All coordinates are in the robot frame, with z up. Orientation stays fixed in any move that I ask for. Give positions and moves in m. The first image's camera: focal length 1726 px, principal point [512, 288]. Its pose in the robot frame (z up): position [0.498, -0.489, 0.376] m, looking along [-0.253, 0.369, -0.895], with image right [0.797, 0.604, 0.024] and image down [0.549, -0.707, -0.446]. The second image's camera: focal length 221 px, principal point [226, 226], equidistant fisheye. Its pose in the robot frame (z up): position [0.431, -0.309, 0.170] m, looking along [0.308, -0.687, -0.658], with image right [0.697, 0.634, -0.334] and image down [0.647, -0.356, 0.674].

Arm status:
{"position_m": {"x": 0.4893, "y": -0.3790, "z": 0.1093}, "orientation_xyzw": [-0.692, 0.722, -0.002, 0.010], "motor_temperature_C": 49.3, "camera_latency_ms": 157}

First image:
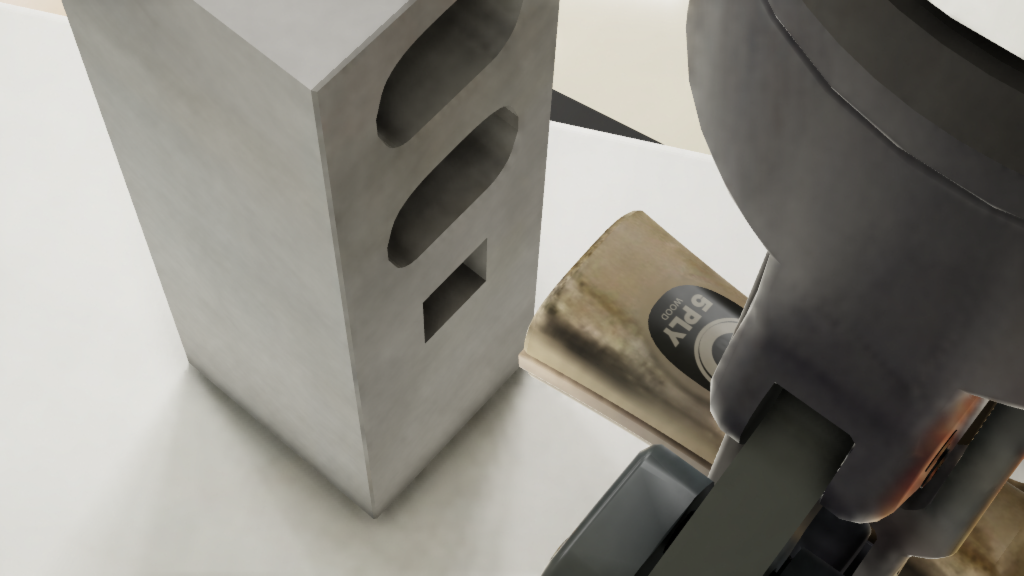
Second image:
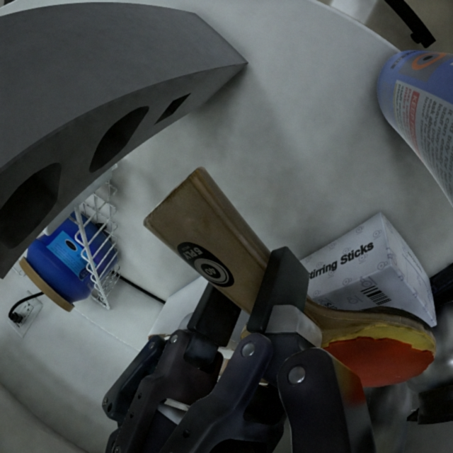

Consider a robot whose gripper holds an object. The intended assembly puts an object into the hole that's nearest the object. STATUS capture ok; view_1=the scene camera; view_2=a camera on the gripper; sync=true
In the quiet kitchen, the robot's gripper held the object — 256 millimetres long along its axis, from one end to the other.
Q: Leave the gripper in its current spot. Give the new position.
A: {"x": 0.4893, "y": -0.3790, "z": 0.1093}
